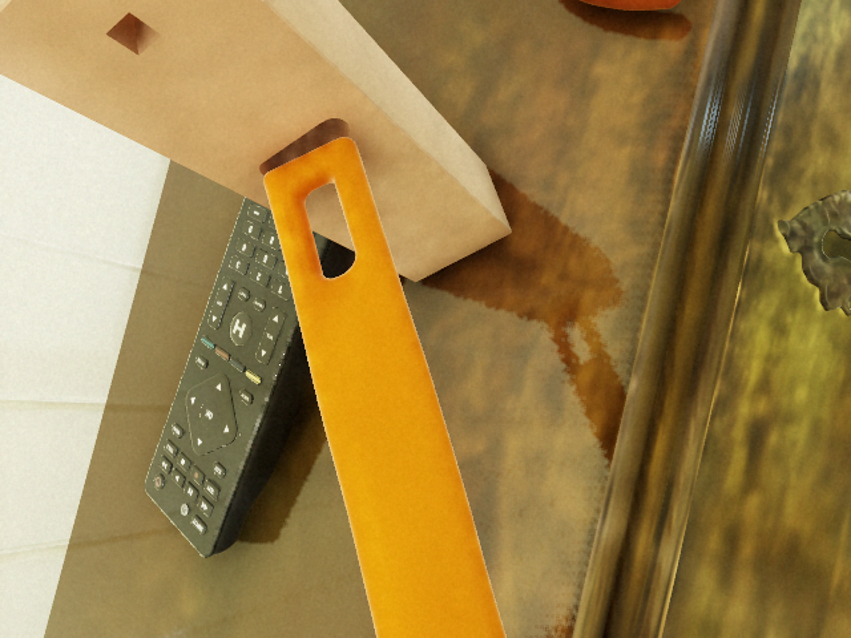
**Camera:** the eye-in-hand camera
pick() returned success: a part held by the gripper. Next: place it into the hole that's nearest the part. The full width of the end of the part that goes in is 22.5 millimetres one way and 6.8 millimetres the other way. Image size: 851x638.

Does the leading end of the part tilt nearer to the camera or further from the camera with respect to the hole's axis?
Further
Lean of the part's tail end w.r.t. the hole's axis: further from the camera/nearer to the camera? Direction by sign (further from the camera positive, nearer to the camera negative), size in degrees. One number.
-2.4
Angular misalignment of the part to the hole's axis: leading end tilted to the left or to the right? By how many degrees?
Left, 1.1 degrees
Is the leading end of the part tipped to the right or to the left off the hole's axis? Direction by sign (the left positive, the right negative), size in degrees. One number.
1.1
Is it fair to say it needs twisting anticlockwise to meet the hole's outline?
Yes
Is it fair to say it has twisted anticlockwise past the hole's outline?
No
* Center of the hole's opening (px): (304, 150)
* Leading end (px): (308, 157)
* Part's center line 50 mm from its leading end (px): (366, 361)
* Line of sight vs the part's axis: 49.2 degrees
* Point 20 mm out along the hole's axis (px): (324, 225)
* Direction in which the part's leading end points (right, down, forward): [-0.30, -0.87, 0.38]
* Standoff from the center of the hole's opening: 2.6 mm
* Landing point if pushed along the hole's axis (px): (305, 148)
